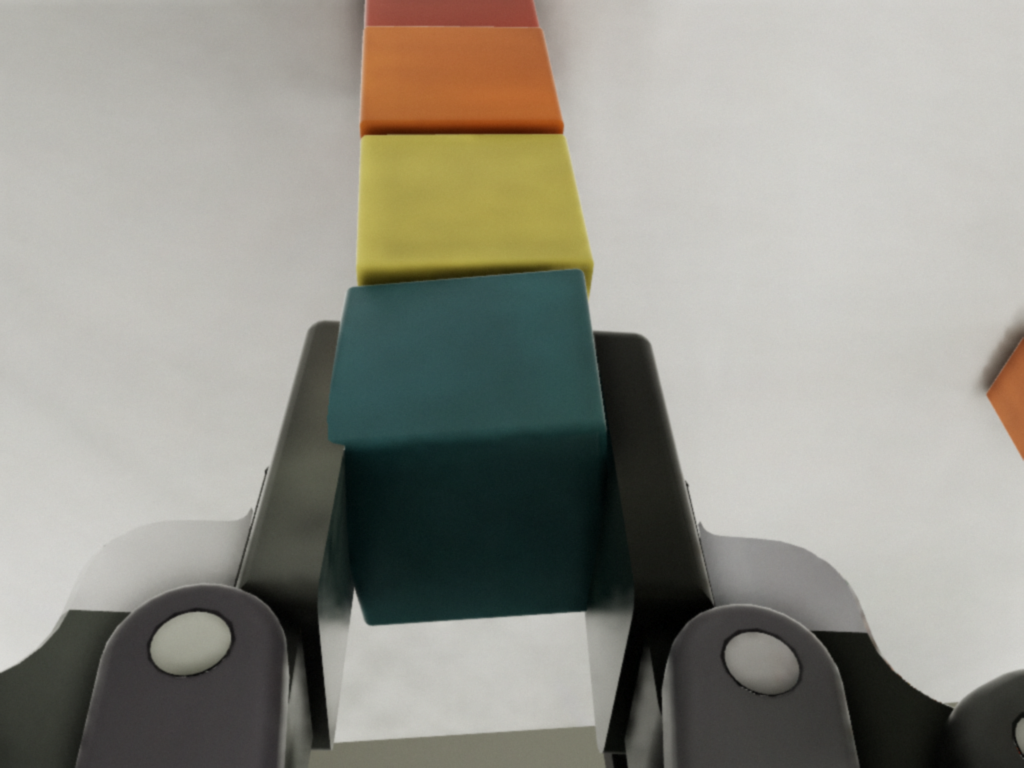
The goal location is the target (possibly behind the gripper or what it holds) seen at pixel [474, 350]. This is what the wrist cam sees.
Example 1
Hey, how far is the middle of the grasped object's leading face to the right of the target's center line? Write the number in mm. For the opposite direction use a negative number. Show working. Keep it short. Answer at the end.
Leading end at (476, 368), target at (474, 350)
Gap along the axis ≈ 2.7 mm
Pushed straight on, it lands at (475, 351)
Its miss has a component of 0.4 px right
Scale that way ≈ 8.65 px/mm
Offset = 0.4 / 8.65 = 0.0 mm
Answer: 0.0

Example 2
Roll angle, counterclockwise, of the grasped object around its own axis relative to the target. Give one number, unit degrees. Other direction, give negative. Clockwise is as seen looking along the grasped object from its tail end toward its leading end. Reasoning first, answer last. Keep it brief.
Across its leading end, its midline runs from (366, 377) to (587, 359)
Matched to the target, that would run from (364, 366) to (587, 370)
So it's rolled about 7° counterclockwise
Answer: 7

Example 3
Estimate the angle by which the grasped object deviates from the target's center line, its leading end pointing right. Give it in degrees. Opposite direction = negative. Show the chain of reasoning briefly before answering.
Leading end at (476, 368)
20 mm back along its center line: (474, 495)
If it were straight, that would be at (488, 512)
The difference has a component of 12.5 px left
At about 10.12 px/mm, that's 12.5 / 10.12 = 1.2 mm
Its tail end leans asin(1.2 / 20) = 3° that way, so its leading end points right
Answer: 3

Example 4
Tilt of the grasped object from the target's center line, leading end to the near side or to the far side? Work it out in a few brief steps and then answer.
Leading end at (476, 368)
20 mm back along its center line: (474, 495)
If it were straight, that would be at (488, 512)
The difference has a component of 16.4 px to the near side
At about 5.97 px/mm, that's 16.4 / 5.97 = 2.7 mm
Its tail end leans asin(2.7 / 20) = 8° that way, so its leading end points to the far side
Answer: Far side

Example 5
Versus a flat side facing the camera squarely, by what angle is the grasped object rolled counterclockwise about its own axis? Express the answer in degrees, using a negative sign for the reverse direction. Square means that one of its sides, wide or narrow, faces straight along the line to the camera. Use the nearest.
7
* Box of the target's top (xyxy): [353, 261, 597, 427]
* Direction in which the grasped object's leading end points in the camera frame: [-0.02, -0.63, 0.77]
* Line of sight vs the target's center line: 45 deg
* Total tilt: 9 deg
